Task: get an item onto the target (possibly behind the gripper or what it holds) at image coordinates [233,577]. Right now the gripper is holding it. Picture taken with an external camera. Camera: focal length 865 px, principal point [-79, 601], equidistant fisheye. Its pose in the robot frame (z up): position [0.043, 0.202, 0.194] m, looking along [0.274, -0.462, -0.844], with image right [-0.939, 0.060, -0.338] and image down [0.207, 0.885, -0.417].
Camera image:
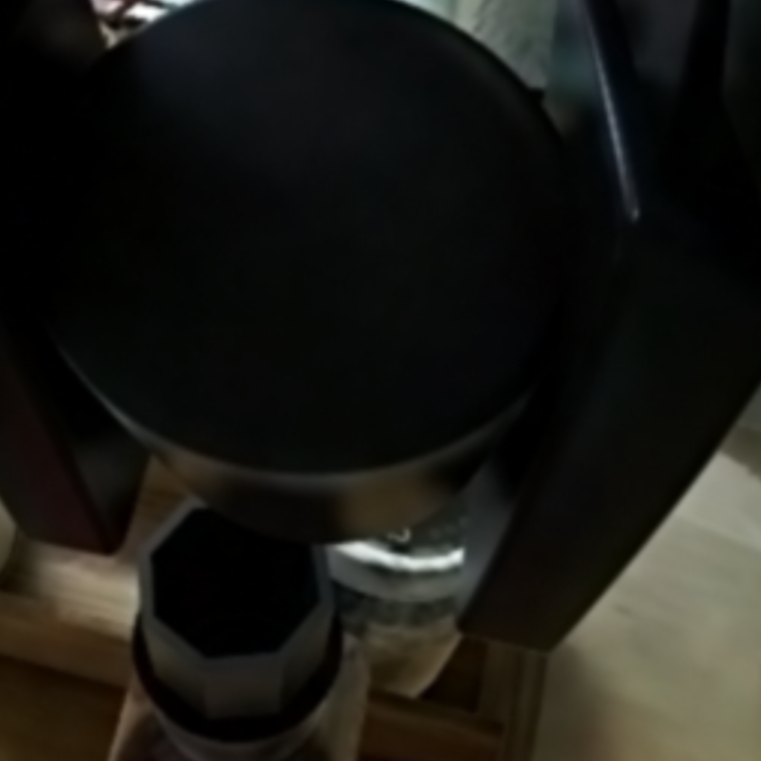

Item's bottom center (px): [319, 347]
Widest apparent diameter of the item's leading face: 383 px
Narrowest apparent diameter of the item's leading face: 362 px
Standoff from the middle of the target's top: 36.8 mm
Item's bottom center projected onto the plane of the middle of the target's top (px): [301, 590]
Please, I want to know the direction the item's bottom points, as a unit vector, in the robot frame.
[-0.16, -0.29, -0.94]
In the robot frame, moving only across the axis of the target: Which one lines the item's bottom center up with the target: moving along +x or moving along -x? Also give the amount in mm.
+x, 6.5 mm
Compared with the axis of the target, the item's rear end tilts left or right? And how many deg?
Left, 4°
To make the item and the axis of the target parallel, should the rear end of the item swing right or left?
Right
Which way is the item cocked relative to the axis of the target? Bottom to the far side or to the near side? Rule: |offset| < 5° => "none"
Far side
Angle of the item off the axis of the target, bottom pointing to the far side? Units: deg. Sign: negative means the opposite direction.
19
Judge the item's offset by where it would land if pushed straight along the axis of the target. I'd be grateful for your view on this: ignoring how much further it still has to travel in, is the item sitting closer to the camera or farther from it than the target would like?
closer
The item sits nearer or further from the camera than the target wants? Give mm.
Nearer, 1.3 mm.
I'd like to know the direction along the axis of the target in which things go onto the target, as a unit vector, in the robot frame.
[0.00, 0.00, -1.00]
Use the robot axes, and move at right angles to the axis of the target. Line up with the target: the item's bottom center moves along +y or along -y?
-y
